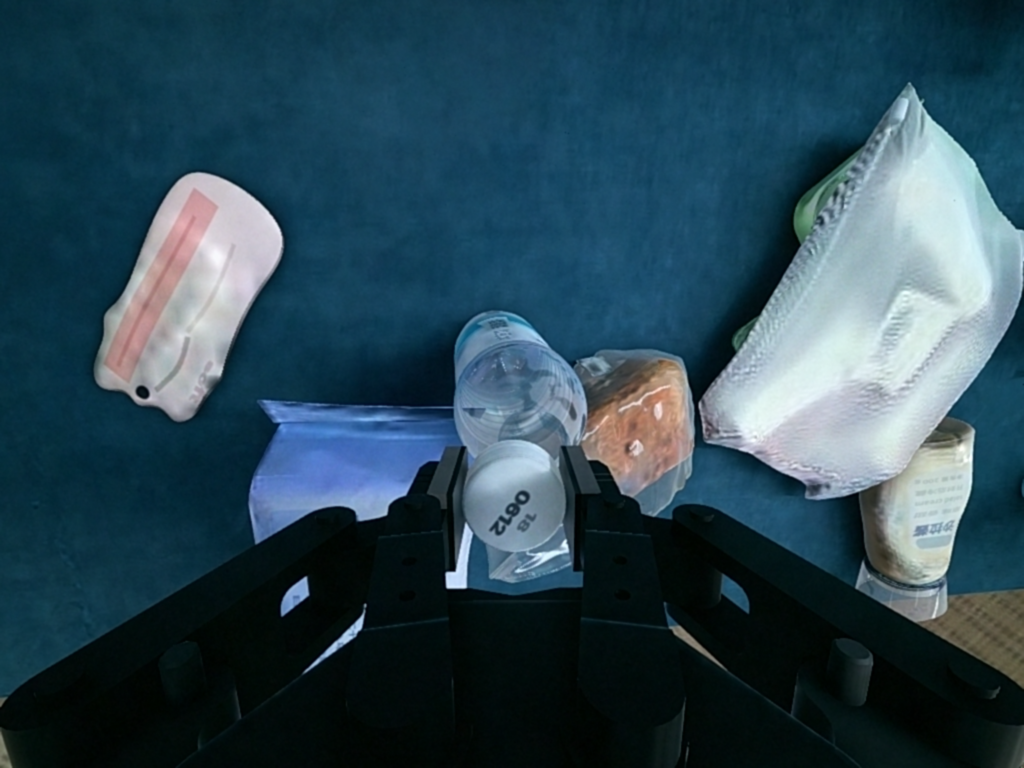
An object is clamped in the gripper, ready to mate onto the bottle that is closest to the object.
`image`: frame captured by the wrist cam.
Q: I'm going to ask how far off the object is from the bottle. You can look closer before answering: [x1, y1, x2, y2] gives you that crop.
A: [380, 340, 610, 570]
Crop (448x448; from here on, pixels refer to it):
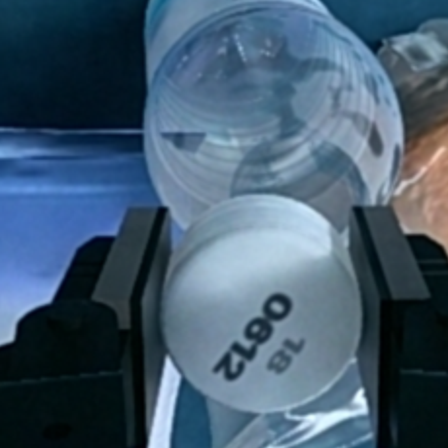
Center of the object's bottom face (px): (260, 279)
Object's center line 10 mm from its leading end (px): (260, 306)
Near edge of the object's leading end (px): (232, 195)
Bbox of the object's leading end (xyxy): [168, 191, 352, 363]
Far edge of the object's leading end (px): (286, 359)
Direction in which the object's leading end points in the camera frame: [0.00, -0.22, 0.98]
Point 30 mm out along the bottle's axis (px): (347, 320)
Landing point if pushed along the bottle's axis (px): (251, 245)
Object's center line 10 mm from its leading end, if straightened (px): (268, 311)
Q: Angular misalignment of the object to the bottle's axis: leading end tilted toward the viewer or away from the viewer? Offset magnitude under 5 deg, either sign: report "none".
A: Away
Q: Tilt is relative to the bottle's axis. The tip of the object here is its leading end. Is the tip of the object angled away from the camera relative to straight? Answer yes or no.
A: yes
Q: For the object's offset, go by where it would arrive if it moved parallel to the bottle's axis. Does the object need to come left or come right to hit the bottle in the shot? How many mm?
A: Right, 10.9 mm
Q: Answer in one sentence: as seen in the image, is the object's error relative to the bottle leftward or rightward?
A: Its error is leftward.
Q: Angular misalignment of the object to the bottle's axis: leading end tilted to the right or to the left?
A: Right
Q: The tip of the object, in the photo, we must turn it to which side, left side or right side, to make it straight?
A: left
